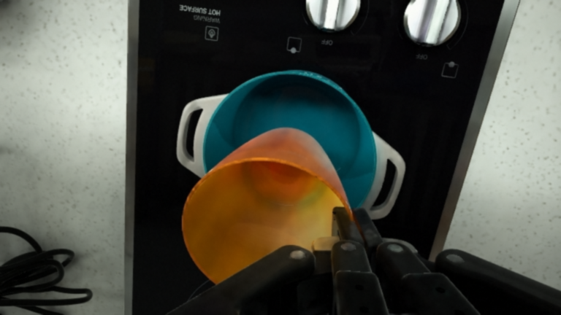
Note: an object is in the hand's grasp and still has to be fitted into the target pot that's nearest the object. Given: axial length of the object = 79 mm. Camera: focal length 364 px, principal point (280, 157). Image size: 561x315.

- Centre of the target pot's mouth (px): (287, 161)
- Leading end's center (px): (287, 163)
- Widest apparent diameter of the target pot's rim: 169 px
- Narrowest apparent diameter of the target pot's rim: 161 px
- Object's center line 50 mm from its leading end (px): (275, 204)
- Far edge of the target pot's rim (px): (264, 233)
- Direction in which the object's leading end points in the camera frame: [0.14, -0.41, 0.90]
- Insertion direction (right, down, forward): [0.11, -0.28, 0.95]
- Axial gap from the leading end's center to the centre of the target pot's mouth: 0.4 cm
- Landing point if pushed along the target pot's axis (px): (287, 161)
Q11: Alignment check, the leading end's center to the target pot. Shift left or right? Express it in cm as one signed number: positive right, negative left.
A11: 0.0
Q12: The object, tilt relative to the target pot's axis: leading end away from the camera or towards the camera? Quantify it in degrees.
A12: Towards, 8°
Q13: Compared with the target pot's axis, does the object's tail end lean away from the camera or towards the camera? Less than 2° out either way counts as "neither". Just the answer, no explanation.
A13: Away
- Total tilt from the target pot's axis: 8°
